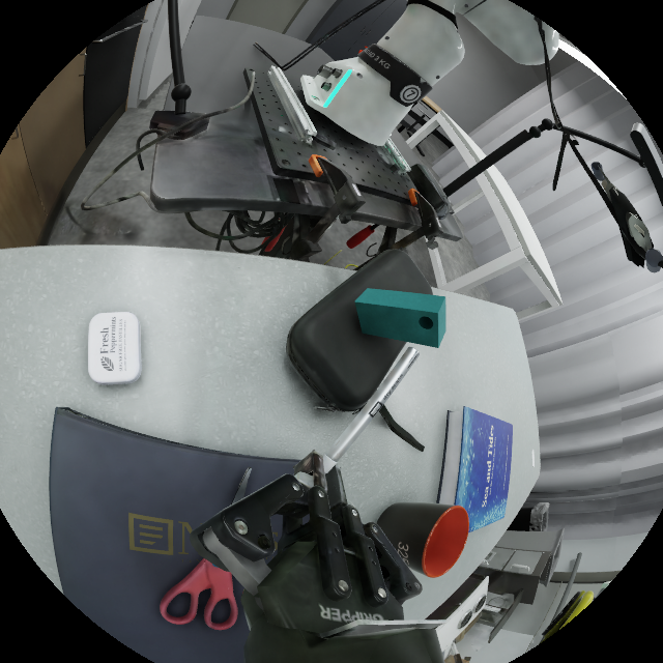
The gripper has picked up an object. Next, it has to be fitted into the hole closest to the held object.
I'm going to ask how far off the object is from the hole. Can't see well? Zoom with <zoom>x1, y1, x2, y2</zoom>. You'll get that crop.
<zoom>360, 290, 470, 400</zoom>
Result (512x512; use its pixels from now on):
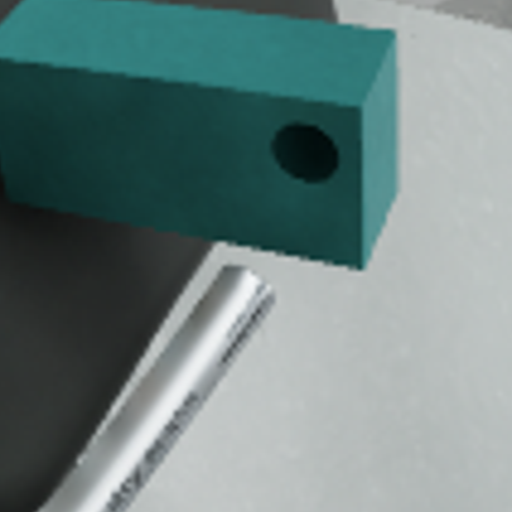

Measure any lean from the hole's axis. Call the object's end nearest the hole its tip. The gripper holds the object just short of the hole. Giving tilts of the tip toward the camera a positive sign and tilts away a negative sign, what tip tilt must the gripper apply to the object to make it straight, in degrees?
-23°

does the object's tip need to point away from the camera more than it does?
yes

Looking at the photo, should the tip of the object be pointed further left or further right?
It should be pointed further left.

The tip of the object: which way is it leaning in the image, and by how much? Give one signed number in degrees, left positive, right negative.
-6°

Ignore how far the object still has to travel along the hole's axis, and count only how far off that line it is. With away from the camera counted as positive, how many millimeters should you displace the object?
-7.7 mm

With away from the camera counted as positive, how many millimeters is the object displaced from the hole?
7.7 mm

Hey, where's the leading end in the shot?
(251, 281)

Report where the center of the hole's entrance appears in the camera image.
(305, 153)

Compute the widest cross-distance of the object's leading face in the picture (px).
63

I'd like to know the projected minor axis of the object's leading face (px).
22

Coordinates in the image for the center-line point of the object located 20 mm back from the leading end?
(181, 380)

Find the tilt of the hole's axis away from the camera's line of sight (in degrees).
40

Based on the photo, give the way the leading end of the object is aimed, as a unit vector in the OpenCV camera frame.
[0.63, -0.75, 0.21]

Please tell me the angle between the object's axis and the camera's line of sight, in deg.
70

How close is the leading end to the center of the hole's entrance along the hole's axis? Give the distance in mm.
25.3 mm

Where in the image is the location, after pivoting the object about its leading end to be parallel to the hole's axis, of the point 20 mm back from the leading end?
(203, 367)

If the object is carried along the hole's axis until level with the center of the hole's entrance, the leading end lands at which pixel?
(300, 188)

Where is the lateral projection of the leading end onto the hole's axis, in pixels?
(255, 245)
